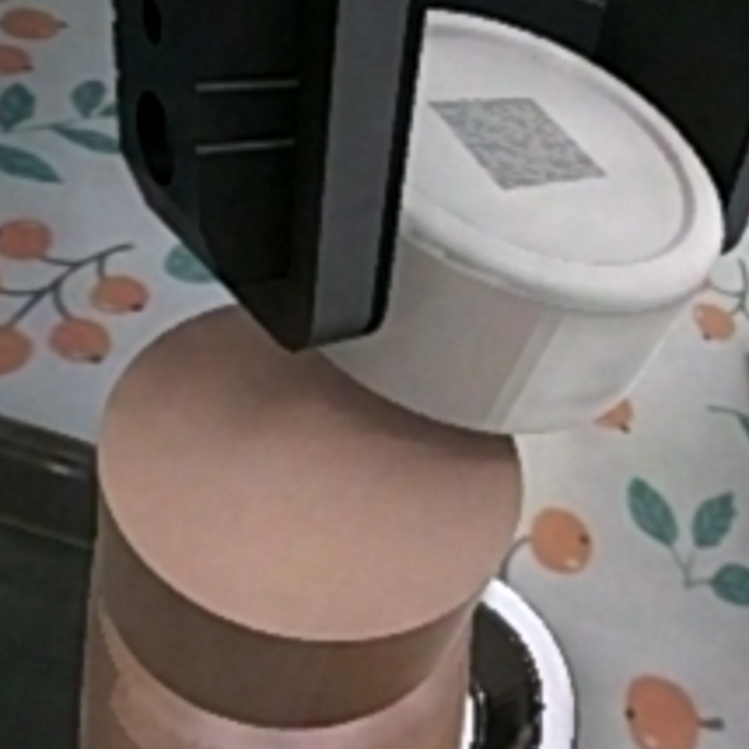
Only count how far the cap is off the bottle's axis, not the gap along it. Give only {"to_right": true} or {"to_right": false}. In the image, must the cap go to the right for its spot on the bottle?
{"to_right": false}

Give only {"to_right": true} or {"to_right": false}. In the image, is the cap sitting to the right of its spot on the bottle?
{"to_right": true}

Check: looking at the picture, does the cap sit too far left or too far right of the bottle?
Too far right

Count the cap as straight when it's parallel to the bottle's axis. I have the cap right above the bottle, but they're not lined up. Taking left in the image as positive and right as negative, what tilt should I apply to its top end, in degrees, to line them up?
3°

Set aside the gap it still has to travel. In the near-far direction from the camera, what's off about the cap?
It's too far from the camera.
